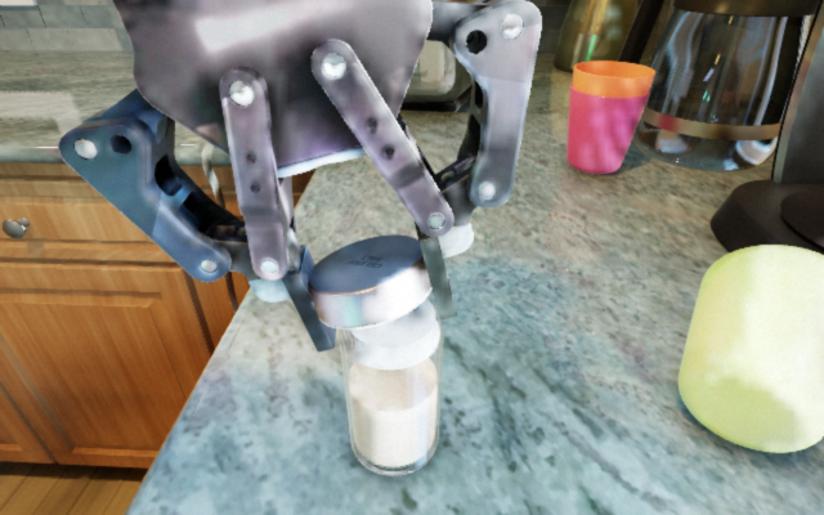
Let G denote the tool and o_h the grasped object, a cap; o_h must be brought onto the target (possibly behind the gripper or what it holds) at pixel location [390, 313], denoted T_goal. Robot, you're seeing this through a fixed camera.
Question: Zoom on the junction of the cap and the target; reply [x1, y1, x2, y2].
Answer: [270, 170, 500, 400]
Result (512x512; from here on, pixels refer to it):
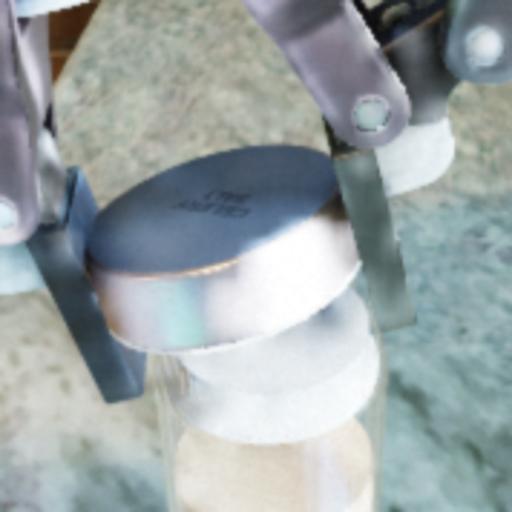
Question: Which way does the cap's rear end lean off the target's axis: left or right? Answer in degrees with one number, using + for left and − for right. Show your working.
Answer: Leading end at [234, 276]
10 mm back along its center line: [218, 226]
If it were straight, that would be at [231, 229]
The difference has a component of 13.3 px left
At about 6.03 px/mm, that's 13.3 / 6.03 = 2.2 mm
Its rear end leans asin(2.2 / 10) = 13° that way, so its leading end points right
Answer: +13
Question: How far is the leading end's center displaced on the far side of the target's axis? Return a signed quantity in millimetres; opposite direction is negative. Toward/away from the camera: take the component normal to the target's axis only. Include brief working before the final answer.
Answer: Leading end at [234, 276], target at [269, 318]
Gap along the axis ≈ 14.4 mm
Pushed straight on, it lands at [238, 339]
Its miss has a component of 20.1 px to the near side
Scale that way ≈ 3.61 px/mm
Offset = 20.1 / 3.61 = 5.6 mm
Answer: -5.6
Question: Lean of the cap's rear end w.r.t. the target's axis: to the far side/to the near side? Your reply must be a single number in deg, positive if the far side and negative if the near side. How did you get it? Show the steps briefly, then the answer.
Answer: Leading end at [234, 276]
10 mm back along its center line: [218, 226]
If it were straight, that would be at [231, 229]
The difference has a component of 5.0 px to the far side
At about 3.45 px/mm, that's 5.0 / 3.45 = 1.4 mm
Its rear end leans asin(1.4 / 10) = 8° that way, so its leading end points to the near side
Answer: +8
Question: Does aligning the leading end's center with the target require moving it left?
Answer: No
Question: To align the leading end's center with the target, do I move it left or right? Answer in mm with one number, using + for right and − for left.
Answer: +5.8
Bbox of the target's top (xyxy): [159, 252, 379, 395]
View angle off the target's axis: 50 deg
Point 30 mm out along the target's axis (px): [264, 181]
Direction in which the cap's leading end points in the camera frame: [0.23, 0.87, 0.43]
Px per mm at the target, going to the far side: 3.5
